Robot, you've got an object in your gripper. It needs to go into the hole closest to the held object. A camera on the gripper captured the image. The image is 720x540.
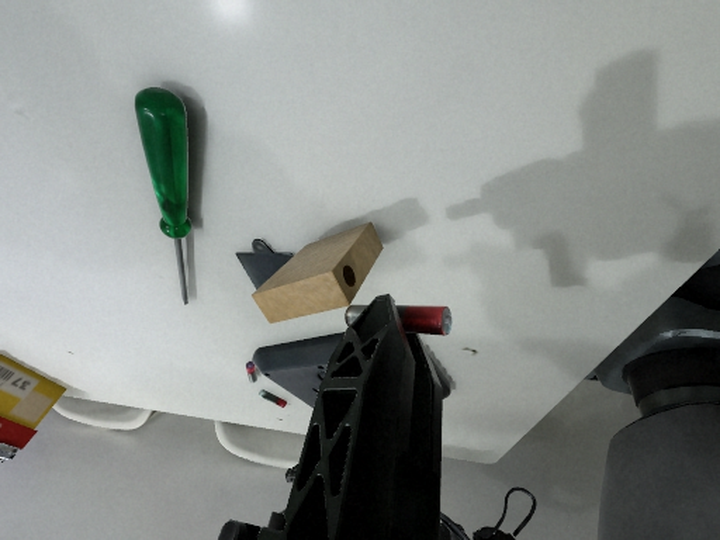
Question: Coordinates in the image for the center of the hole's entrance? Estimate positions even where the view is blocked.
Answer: x=349, y=276

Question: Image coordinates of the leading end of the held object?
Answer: x=351, y=316

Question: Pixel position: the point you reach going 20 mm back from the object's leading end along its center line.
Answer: x=390, y=318

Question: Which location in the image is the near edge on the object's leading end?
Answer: x=343, y=318

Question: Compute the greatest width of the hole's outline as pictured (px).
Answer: 23

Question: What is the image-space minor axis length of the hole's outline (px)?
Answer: 11

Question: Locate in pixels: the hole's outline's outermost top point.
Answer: x=346, y=265

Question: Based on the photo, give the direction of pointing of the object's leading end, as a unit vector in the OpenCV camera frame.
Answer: [-0.79, 0.06, 0.61]

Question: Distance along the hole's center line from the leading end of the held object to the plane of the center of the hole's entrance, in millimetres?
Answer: 4 mm

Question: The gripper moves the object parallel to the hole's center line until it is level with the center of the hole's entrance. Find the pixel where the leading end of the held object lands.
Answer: x=343, y=318

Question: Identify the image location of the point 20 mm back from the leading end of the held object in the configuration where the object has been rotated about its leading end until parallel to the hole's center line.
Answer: x=393, y=307

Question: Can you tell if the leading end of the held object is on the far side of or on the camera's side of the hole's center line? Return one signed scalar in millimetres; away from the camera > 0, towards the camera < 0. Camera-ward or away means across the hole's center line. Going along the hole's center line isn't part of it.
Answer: -14

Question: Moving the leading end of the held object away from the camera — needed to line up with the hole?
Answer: Yes

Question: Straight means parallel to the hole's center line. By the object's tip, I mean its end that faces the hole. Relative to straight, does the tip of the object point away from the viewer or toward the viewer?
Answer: away

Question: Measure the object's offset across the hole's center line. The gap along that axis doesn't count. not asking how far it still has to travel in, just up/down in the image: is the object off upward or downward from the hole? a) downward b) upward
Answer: a

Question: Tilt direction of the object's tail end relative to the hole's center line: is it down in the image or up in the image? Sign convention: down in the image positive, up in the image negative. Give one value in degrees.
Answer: 10

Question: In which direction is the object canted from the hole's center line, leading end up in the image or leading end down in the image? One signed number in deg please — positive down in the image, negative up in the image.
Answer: -10

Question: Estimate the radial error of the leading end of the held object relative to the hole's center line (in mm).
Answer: 23
